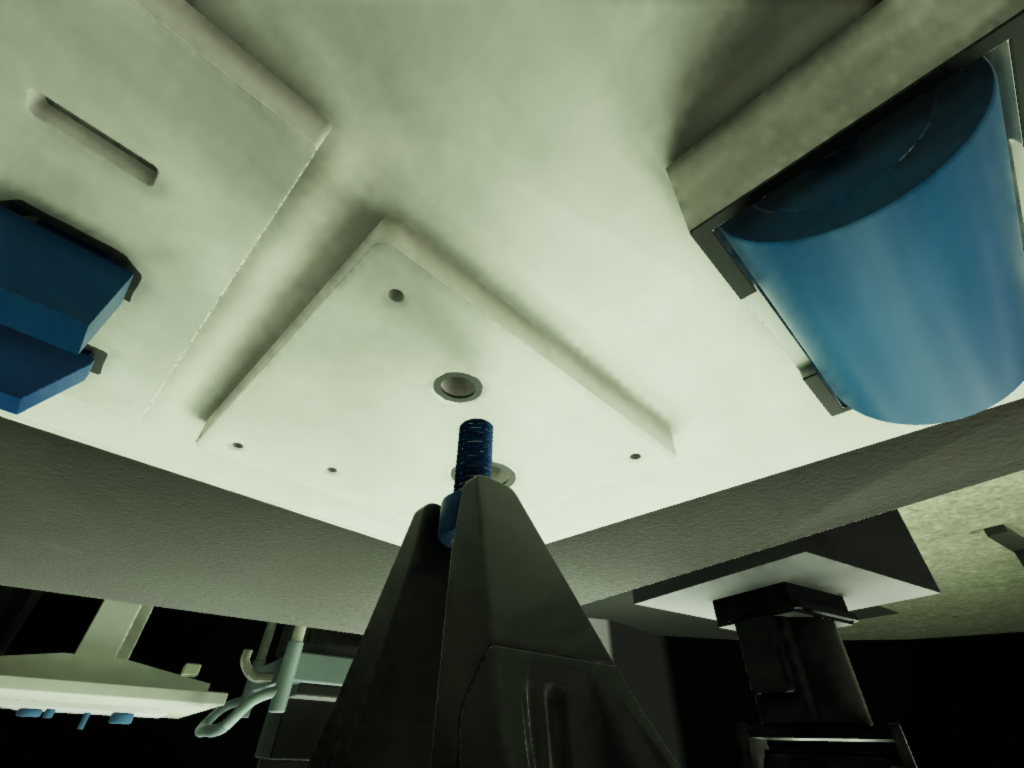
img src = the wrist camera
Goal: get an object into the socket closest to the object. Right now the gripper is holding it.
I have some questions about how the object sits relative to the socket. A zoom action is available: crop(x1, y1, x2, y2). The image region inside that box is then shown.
crop(410, 340, 560, 490)
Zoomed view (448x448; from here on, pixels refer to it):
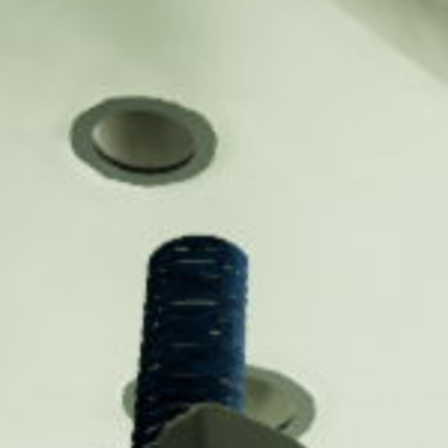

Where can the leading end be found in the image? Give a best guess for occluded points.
(198,261)

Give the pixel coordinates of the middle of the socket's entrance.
(144,143)

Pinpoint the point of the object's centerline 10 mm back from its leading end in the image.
(191,368)

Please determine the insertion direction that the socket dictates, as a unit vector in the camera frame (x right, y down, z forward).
[0.03, -0.78, 0.63]

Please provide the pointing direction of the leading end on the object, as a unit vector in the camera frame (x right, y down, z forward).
[0.00, -0.75, 0.66]

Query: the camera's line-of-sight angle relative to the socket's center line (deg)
52 deg

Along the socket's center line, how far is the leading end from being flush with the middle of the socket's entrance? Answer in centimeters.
1.30 cm

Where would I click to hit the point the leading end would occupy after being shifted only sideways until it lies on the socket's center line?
(127,267)

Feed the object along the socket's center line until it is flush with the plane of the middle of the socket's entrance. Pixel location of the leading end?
(210,137)

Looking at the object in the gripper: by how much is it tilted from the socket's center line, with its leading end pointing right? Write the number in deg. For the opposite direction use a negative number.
-1

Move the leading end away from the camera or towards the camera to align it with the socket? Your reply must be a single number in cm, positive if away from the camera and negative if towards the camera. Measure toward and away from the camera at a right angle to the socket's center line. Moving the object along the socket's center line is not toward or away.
+0.20

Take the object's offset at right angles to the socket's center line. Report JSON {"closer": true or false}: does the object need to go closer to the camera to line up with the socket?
{"closer": false}

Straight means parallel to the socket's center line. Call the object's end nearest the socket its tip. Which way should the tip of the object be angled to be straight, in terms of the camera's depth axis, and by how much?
Toward the camera, 3°

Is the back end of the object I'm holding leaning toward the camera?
Yes.

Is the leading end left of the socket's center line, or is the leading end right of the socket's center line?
right

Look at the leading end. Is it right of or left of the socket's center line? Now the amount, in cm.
right, 0.57 cm
